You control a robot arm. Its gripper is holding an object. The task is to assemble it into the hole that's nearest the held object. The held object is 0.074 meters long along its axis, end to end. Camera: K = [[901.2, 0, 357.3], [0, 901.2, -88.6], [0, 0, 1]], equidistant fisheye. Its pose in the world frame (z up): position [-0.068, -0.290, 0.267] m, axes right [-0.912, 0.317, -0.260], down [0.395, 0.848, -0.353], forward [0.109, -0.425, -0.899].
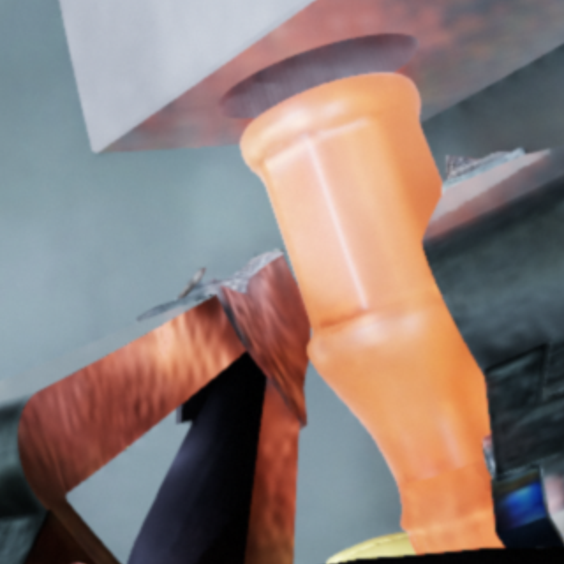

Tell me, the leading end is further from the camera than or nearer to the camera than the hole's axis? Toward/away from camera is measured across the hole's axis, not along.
further

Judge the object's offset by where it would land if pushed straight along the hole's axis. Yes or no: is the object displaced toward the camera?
No

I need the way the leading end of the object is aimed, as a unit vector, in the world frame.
[0.03, -1.00, -0.05]

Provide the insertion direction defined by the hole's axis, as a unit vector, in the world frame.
[0.00, -1.00, 0.00]

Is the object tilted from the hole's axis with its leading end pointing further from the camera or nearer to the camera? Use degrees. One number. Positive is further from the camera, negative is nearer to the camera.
3

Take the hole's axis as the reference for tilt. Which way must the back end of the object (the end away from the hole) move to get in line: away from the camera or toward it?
Away from the camera

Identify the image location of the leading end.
(325, 110)

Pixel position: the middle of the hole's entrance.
(318, 79)

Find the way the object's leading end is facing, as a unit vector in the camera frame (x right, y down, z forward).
[-0.33, -0.82, 0.47]

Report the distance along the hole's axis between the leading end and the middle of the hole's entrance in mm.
1.4 mm

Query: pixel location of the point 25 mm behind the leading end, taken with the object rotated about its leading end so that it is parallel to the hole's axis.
(374, 254)

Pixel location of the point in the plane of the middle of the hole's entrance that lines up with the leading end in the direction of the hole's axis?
(322, 102)

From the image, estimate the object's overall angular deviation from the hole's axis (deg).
3 degrees
